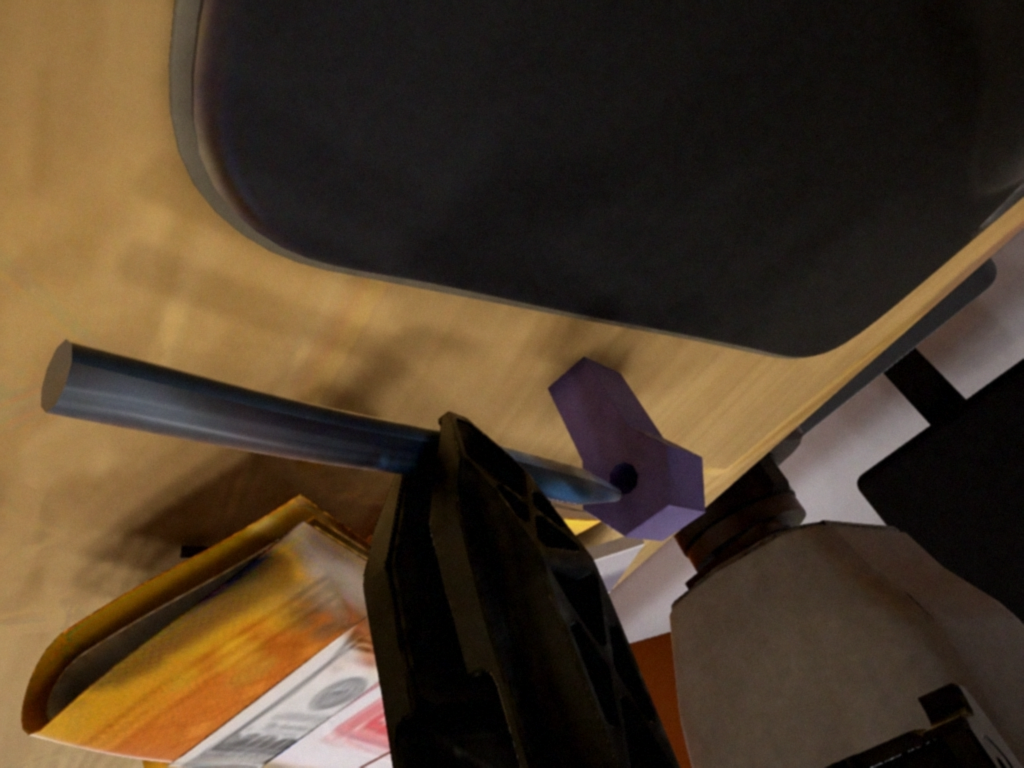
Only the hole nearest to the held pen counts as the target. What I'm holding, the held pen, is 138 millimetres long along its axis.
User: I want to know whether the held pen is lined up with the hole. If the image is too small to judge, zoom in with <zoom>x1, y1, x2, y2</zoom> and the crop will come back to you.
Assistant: <zoom>540, 420, 670, 550</zoom>
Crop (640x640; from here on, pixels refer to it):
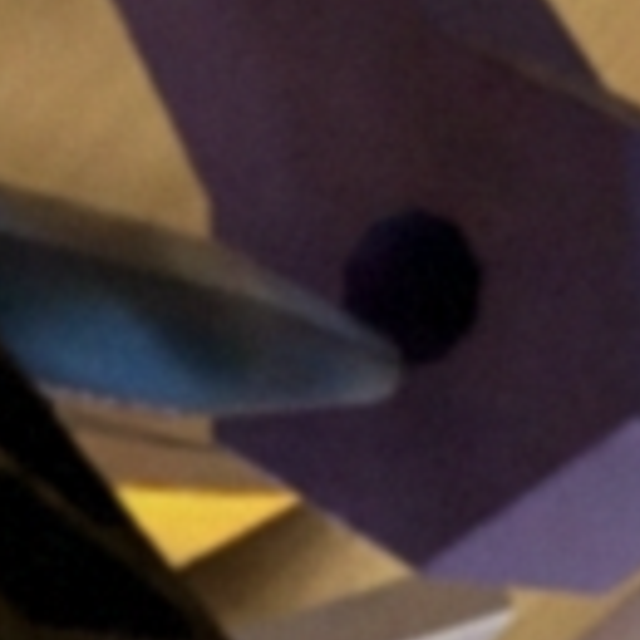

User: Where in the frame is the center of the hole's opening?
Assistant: (410, 288)

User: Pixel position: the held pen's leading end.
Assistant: (372, 366)

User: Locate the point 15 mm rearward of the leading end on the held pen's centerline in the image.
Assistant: (222, 336)

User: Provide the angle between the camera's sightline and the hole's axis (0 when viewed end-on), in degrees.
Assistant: 31 deg

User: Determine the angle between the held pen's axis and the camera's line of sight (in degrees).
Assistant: 32 deg

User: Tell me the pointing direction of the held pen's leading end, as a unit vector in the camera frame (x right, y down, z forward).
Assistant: [0.65, 0.23, 0.73]

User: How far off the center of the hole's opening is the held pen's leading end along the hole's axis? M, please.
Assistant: 0.0025 m

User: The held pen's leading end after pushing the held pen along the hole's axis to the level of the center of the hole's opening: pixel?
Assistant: (394, 370)

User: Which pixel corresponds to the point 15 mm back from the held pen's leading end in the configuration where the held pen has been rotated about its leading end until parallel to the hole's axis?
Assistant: (227, 337)

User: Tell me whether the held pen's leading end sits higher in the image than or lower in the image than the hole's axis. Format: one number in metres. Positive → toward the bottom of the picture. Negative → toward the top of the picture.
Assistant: 0.0048

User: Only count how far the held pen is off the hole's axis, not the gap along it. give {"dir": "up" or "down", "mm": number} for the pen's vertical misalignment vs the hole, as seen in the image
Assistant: {"dir": "down", "mm": 4.8}

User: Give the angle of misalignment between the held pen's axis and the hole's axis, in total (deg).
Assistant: 1 deg
